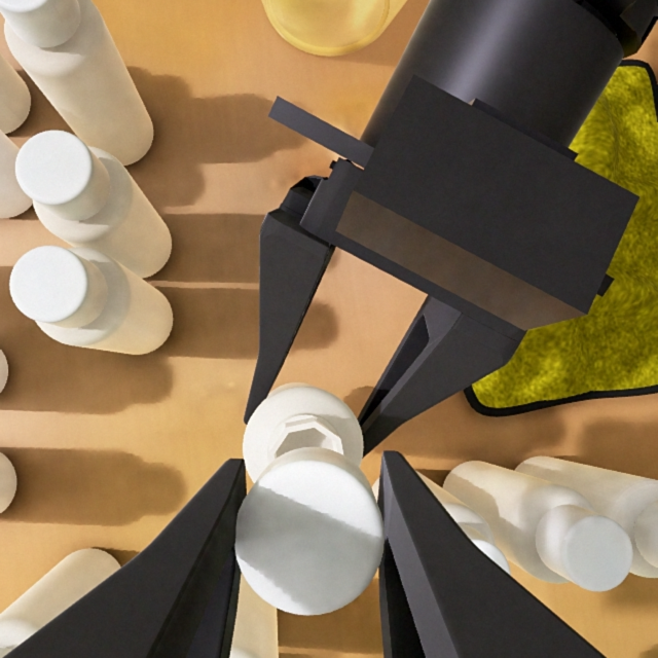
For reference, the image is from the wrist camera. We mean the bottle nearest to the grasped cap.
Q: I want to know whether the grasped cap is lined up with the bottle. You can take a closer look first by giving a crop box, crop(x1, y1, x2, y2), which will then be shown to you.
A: crop(170, 390, 410, 630)
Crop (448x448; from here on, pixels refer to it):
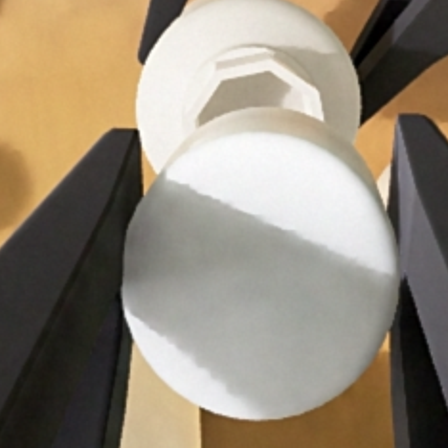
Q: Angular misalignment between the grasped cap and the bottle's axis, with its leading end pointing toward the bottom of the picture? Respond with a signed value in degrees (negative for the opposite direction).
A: 1
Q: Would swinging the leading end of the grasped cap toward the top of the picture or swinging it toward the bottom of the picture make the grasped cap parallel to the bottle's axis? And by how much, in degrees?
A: Up, 1°
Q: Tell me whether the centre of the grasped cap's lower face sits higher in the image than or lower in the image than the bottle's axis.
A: Lower
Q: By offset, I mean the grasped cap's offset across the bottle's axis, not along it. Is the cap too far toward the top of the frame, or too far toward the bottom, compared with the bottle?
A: Too far toward the bottom
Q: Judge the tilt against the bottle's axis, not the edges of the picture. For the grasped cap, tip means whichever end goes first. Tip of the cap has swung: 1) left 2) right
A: 2
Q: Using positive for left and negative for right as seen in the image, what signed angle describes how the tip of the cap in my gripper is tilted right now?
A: -4°
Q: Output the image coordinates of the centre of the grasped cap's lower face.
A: (266, 226)
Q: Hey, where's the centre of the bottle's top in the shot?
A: (257, 132)
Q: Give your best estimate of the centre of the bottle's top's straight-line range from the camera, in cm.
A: 16.1 cm
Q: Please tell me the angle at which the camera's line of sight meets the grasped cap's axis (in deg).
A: 11°
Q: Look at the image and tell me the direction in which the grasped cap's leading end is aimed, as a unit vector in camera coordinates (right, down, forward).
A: [0.00, 0.10, 1.00]
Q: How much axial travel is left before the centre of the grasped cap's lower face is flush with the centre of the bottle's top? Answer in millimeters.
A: Unclear when looking along the axis: roughly 21 to 38 mm. A look from the side would settle it.
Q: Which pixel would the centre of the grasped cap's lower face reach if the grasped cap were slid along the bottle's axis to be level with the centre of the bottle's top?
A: (252, 171)
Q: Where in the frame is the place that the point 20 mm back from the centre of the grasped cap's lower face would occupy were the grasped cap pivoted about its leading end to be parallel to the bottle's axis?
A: (278, 274)
